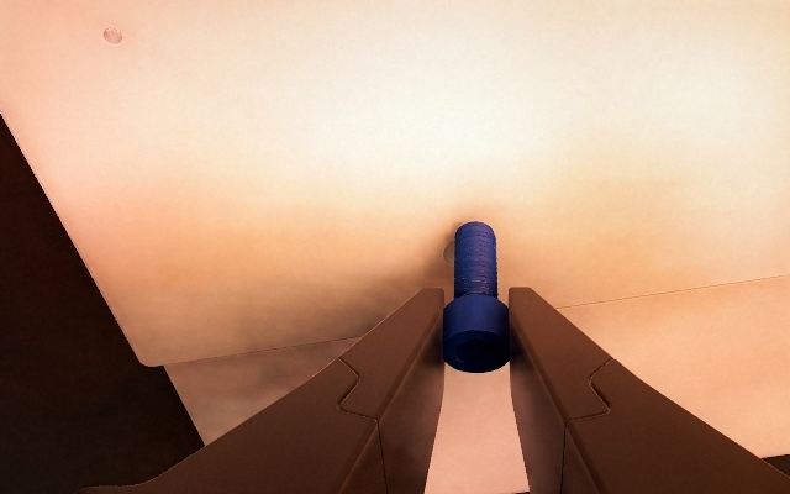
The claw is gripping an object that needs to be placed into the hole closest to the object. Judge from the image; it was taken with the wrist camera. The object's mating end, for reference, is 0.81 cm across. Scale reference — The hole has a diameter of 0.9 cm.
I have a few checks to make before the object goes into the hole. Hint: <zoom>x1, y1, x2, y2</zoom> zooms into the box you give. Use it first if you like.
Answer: <zoom>350, 120, 620, 390</zoom>
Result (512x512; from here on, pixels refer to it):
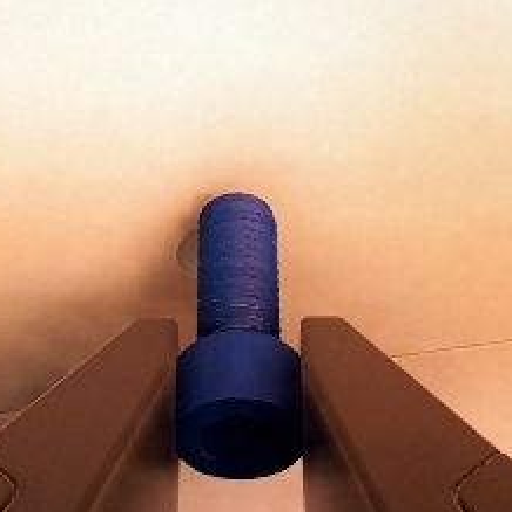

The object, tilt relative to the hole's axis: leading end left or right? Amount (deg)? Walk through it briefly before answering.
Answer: Leading end at (237, 220)
20 mm back along its center line: (238, 368)
If it were straight, that would be at (274, 364)
The difference has a component of 35.2 px left
At about 10.62 px/mm, that's 35.2 / 10.62 = 3.3 mm
Its rear end leans asin(3.3 / 20) = 9° that way, so its leading end points right
Final answer: right, 9 degrees

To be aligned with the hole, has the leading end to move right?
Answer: no

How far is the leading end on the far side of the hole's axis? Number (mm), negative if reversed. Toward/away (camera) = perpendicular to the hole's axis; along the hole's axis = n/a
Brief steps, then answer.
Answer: Leading end at (237, 220), hole at (218, 251)
Gap along the axis ≈ 2.7 mm
Pushed straight in, it lands at (232, 203)
Its miss has a component of 43.7 px closer to the camera
Scale that way ≈ 6.55 px/mm
Offset = 43.7 / 6.55 = 6.7 mm
Final answer: -6.7

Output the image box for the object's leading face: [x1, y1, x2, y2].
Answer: [197, 192, 277, 247]

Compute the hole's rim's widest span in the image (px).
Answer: 82 px

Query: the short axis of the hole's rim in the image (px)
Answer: 57 px

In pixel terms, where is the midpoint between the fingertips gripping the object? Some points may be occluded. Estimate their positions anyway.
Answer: (248, 346)

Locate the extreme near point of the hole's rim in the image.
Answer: (211, 223)

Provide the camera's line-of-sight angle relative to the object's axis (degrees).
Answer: 45 degrees

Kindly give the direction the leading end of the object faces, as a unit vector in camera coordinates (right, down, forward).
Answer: [0.07, -0.71, 0.70]

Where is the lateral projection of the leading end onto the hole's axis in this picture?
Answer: (222, 269)

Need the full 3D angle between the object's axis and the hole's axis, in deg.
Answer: 10 degrees
